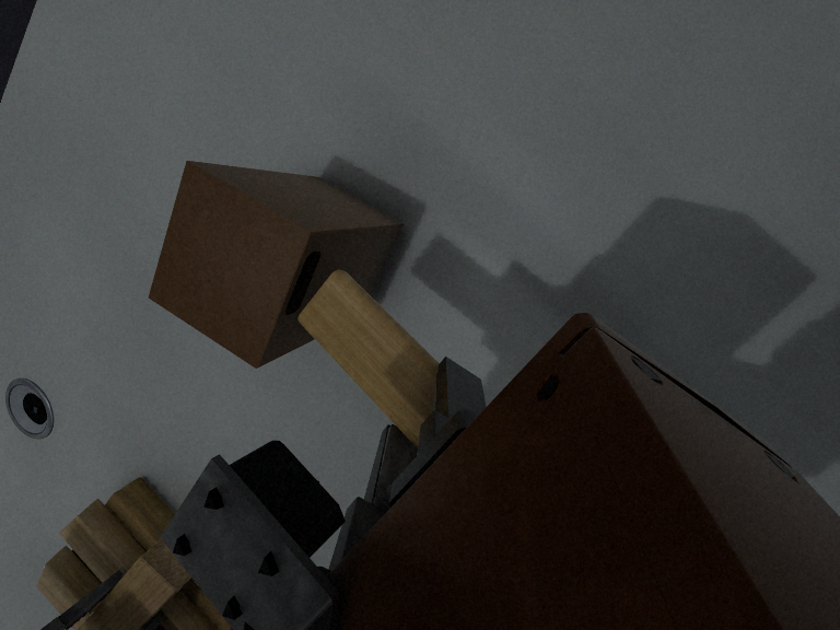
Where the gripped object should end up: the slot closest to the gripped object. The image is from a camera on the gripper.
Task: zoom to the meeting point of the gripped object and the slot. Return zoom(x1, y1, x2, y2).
zoom(240, 220, 490, 470)
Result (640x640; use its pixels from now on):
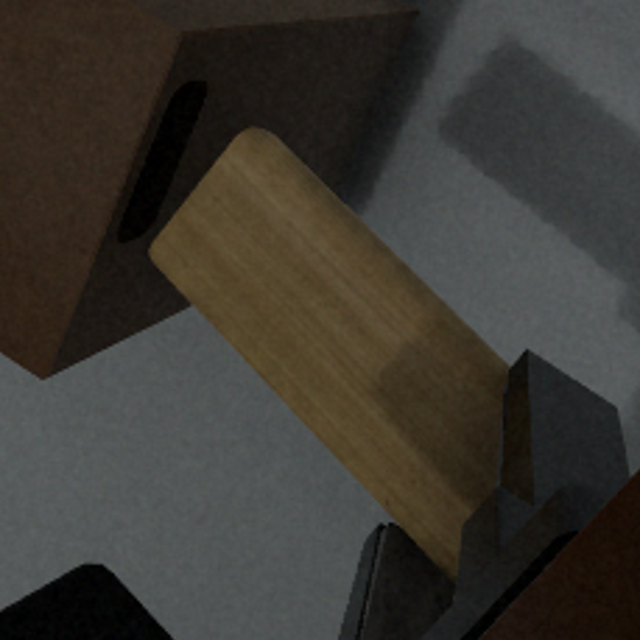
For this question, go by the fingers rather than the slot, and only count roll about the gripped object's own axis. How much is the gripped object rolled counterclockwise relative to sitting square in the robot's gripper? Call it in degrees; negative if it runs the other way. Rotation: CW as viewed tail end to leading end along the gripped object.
-10
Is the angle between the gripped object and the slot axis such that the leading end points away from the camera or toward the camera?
away
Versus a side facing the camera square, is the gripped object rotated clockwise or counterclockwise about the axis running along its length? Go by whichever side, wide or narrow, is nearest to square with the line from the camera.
counterclockwise
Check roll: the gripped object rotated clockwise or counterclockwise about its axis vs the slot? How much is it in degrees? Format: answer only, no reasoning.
clockwise, 10°
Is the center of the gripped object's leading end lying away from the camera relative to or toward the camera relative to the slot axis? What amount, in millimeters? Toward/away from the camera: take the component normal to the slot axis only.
toward, 2.8 mm
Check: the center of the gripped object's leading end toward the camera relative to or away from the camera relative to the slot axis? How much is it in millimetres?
toward, 2.8 mm
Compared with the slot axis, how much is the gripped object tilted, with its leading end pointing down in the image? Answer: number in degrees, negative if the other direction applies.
-13
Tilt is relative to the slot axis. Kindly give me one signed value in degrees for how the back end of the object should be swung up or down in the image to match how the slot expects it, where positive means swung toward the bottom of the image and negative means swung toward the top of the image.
-13°
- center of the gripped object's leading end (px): [205, 190]
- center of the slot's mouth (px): [162, 162]
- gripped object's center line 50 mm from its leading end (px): [418, 408]
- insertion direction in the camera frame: [-0.85, -0.50, 0.17]
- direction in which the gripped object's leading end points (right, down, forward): [-0.70, -0.67, 0.26]
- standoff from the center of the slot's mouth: 10.1 mm
